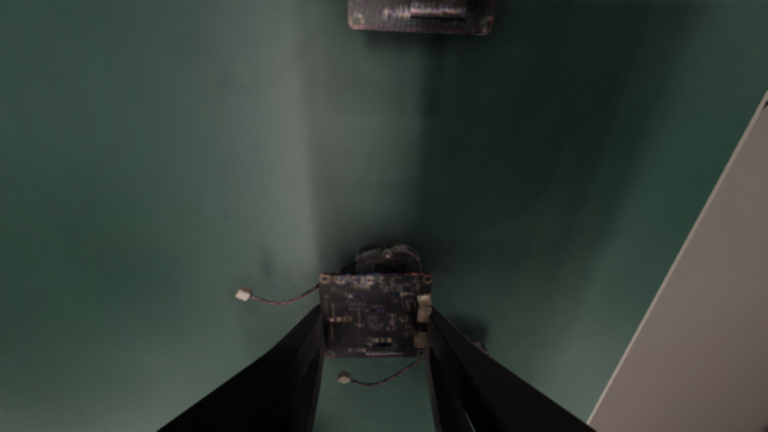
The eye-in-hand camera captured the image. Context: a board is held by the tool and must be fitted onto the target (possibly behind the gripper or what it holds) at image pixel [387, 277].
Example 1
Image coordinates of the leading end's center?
(374, 315)
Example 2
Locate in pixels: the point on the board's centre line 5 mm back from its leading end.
(374, 326)
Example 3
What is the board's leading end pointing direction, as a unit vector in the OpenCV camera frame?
[-0.04, -0.39, 0.92]
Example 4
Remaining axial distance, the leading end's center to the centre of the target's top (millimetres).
11.2 mm
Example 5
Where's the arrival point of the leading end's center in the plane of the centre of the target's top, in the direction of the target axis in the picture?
(374, 294)
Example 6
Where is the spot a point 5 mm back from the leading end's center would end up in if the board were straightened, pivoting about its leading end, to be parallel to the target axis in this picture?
(374, 326)
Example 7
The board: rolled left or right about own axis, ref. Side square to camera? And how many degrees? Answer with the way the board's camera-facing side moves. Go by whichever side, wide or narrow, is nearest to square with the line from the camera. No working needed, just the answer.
right, 1°
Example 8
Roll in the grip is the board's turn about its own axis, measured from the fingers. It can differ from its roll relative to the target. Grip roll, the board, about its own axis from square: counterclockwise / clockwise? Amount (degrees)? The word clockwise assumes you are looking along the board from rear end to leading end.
clockwise, 1°
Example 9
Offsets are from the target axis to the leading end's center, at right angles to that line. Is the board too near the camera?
No
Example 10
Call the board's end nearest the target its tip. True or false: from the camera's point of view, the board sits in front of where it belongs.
False
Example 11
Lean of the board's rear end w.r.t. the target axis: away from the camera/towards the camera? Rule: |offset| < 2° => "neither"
neither
